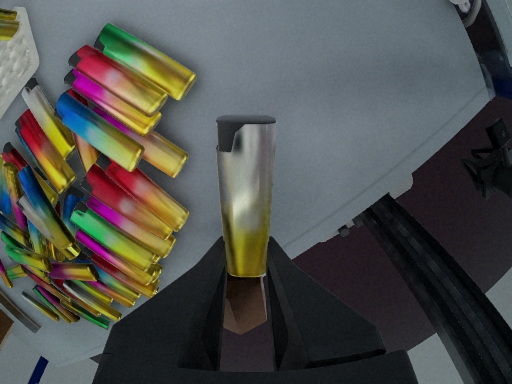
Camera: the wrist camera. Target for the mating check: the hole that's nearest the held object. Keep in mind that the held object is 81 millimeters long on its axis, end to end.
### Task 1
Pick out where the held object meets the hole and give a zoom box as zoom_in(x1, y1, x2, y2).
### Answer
zoom_in(120, 80, 340, 300)
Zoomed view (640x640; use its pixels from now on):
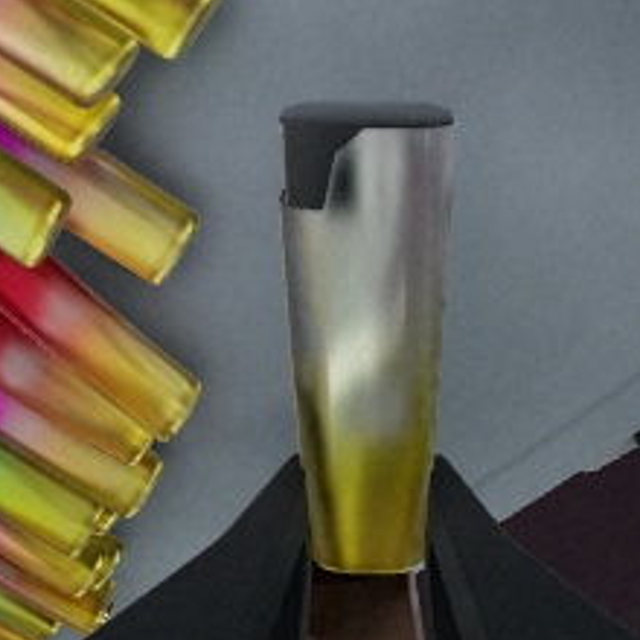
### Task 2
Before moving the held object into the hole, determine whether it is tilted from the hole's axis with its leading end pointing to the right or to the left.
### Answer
Left
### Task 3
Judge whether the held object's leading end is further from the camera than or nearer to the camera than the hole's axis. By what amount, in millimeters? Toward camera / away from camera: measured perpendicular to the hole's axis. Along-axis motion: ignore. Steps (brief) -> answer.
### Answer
Leading end at [368, 555], hole at [322, 562]
Gap along the axis ≈ 3.9 mm
Pushed straight in, it lands at [371, 569]
Its miss has a component of 17.2 px nearer to the camera
Scale that way ≈ 3.62 px/mm
Offset = 17.2 / 3.62 = 4.8 mm
So: 4.8 mm nearer
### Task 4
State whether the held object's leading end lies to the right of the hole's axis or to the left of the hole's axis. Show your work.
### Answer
Leading end at [368, 555], hole at [322, 562]
Gap along the axis ≈ 3.9 mm
Pushed straight in, it lands at [371, 569]
Its miss has a component of 45.9 px to the right
Scale that way ≈ 5.27 px/mm
Offset = 45.9 / 5.27 = 8.7 mm
So: Right
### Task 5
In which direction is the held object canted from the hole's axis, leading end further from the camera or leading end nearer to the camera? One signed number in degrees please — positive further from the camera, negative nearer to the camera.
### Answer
10
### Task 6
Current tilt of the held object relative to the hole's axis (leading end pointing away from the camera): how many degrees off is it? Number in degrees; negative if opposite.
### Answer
10
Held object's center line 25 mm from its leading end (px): [367, 460]
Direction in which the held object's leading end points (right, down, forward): [-0.02, 0.83, 0.56]
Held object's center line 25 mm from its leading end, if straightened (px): [347, 446]
